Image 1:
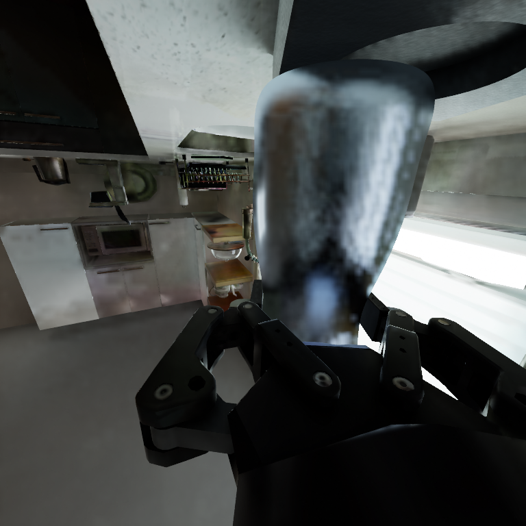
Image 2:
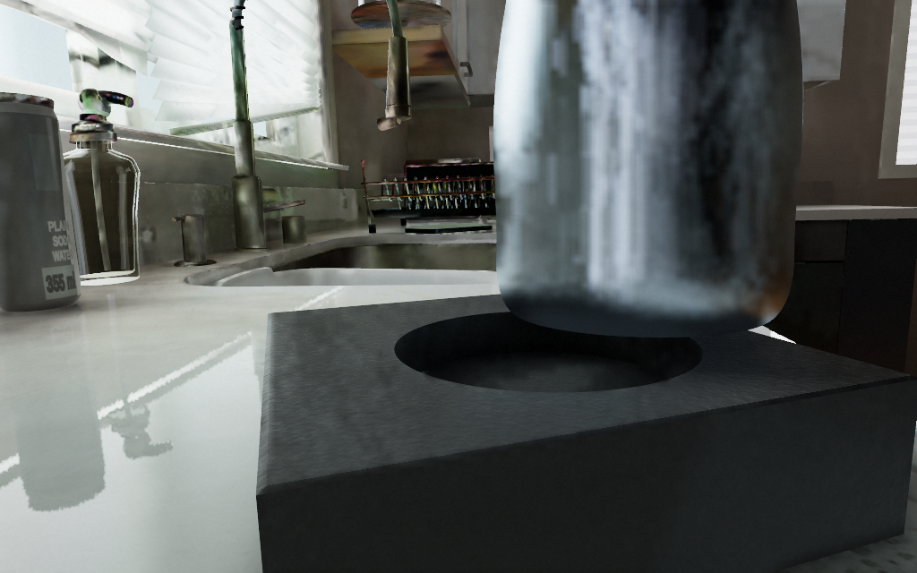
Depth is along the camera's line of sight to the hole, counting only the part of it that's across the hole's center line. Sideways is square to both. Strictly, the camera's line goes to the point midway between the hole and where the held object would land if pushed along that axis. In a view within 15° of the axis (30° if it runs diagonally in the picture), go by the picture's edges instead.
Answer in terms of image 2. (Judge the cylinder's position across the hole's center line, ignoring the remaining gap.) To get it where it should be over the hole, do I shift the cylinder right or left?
left
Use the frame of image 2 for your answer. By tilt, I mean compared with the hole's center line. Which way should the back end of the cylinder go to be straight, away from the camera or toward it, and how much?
Toward the camera, 2 degrees.
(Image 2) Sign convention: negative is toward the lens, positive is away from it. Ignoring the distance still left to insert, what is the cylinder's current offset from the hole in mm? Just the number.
19
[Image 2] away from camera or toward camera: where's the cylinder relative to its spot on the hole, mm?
away from camera, 19 mm
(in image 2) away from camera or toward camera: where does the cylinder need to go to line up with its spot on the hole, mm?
toward camera, 19 mm
